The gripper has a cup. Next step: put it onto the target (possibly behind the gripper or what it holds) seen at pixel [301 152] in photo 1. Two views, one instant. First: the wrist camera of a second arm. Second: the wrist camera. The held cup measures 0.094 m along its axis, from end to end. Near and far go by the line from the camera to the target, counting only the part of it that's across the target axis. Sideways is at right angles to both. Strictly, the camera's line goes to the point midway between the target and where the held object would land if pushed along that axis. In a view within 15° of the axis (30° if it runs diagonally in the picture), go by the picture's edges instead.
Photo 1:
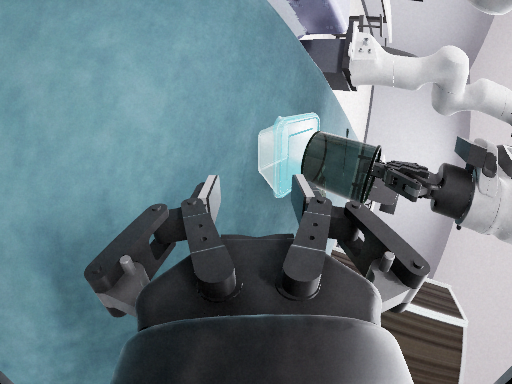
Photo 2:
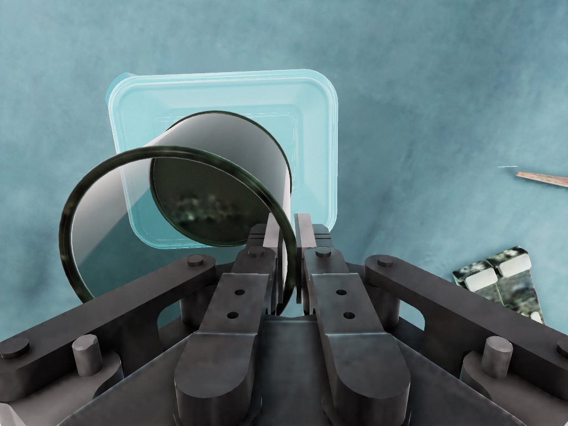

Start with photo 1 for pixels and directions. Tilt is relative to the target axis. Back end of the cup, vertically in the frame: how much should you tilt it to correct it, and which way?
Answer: 4°, up

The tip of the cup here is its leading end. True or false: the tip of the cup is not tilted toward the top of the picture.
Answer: False

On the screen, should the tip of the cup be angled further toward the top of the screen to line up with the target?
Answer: No

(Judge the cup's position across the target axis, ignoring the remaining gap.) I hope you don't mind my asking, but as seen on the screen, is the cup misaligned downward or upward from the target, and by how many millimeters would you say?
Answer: Downward, 4.4 mm

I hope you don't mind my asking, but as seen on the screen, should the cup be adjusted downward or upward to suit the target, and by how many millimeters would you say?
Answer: Upward, 4.4 mm

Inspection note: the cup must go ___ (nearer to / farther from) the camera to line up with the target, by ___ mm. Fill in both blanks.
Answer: Farther from, 1.0 mm

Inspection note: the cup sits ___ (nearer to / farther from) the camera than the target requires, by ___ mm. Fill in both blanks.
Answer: Nearer to, 1.0 mm

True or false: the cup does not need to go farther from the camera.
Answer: False
